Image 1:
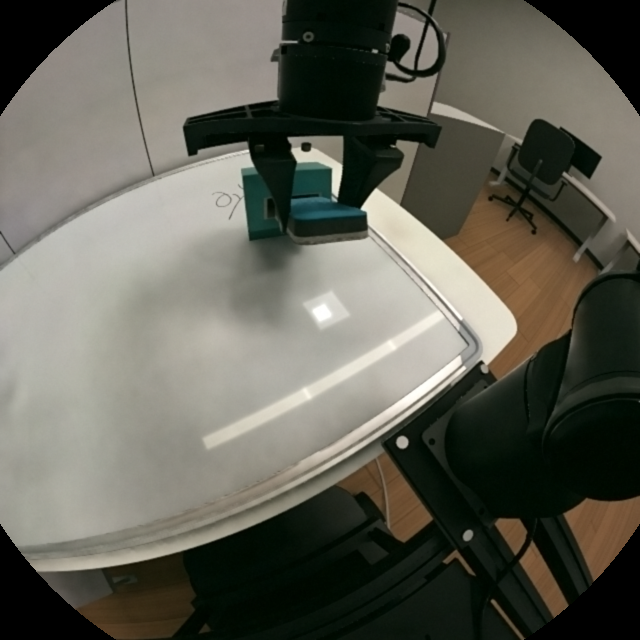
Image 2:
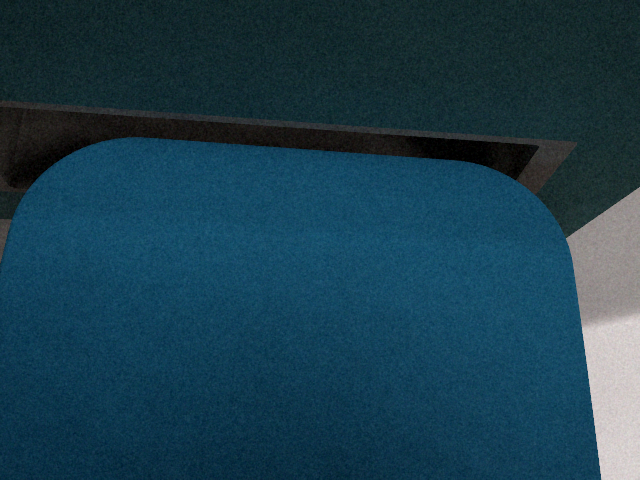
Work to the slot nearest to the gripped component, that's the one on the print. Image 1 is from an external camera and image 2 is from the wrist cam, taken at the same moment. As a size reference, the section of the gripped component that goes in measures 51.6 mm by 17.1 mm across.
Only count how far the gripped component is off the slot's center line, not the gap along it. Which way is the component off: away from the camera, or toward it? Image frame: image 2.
away
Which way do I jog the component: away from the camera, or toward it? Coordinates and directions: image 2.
toward
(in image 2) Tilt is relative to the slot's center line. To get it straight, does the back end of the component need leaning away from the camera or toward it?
Away from the camera
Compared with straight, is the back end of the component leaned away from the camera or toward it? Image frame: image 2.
Toward the camera
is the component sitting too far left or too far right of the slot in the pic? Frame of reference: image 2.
too far right
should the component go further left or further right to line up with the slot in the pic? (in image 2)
further left
